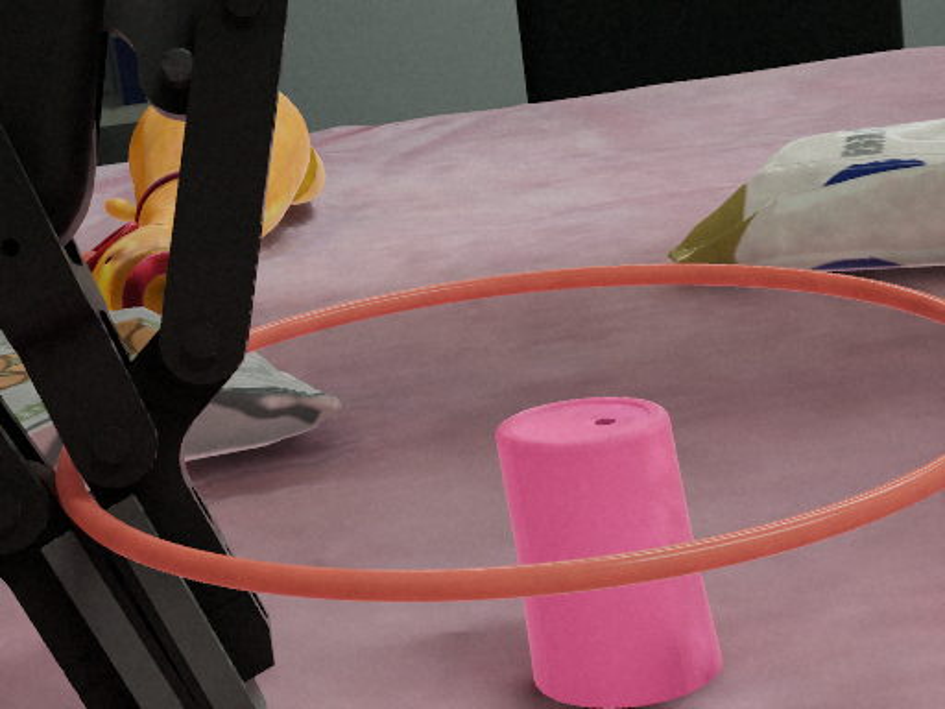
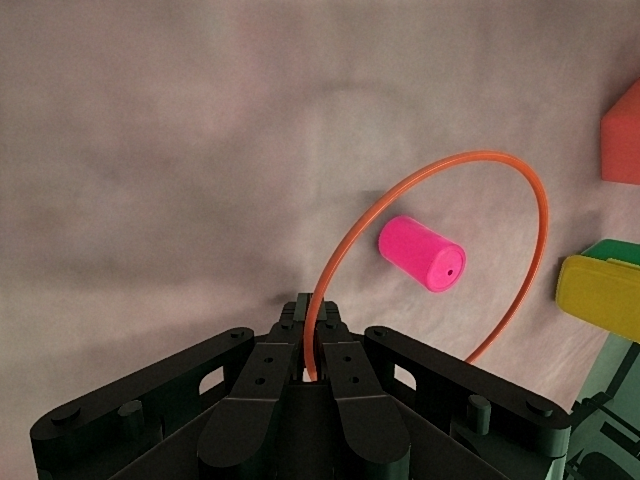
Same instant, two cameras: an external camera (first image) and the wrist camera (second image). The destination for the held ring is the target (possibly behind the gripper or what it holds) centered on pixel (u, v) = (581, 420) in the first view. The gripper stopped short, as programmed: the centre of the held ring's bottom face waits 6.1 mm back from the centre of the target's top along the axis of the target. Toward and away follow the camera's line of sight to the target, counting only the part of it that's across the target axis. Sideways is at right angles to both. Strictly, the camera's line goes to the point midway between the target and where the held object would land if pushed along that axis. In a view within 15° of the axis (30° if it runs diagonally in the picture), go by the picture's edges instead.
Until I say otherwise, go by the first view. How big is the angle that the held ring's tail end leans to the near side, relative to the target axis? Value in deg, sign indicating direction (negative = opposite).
3.2
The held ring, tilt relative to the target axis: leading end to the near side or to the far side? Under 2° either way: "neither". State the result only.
Far side
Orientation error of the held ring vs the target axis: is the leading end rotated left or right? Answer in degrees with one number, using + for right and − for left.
-0.9
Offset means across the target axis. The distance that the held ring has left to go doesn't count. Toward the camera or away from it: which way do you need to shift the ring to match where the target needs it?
Away
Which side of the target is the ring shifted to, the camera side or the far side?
The camera side, 14.0 mm.
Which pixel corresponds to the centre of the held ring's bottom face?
[538, 410]
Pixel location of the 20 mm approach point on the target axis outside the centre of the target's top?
[567, 297]
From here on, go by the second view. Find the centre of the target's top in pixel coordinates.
[446, 269]
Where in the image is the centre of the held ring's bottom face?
[437, 300]
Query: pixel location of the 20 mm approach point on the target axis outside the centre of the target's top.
[481, 289]
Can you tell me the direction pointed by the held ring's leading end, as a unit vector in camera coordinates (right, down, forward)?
[-0.39, -0.40, 0.83]
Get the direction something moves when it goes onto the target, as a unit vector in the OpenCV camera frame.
[-0.39, -0.35, 0.85]
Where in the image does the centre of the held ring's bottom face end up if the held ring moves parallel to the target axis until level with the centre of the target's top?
[429, 294]
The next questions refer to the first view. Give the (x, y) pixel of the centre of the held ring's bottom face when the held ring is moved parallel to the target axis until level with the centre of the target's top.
[543, 448]
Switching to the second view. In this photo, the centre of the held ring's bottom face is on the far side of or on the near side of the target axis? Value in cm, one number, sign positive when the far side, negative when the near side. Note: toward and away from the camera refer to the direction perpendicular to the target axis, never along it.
-0.07
